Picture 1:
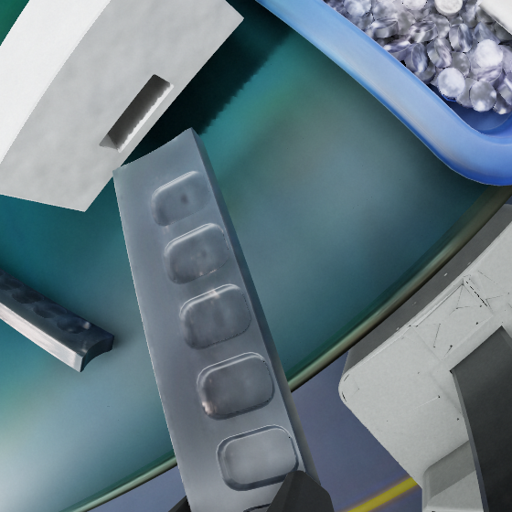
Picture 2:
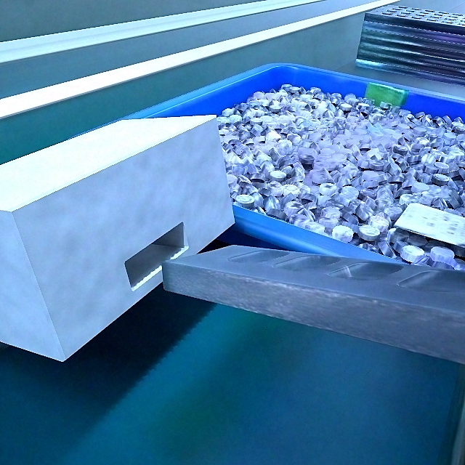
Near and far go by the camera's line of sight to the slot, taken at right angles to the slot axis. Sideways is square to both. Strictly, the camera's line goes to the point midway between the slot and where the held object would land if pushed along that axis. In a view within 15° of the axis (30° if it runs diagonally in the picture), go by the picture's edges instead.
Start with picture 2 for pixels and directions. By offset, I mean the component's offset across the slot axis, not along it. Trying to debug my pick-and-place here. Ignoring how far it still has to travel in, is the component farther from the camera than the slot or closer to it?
Closer

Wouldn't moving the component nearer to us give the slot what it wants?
No

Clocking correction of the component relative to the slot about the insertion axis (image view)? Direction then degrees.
CCW 15 deg

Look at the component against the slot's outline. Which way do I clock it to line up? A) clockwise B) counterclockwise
B

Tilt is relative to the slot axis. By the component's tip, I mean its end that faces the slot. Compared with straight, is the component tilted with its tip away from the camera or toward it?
It's tilted with its tip away from the camera.

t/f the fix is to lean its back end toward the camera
false

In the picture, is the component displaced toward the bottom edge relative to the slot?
Yes

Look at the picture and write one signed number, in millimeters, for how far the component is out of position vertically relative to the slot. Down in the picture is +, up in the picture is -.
+2.2 mm

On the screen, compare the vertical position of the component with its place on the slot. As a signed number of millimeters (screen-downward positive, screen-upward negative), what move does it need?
-2.2 mm
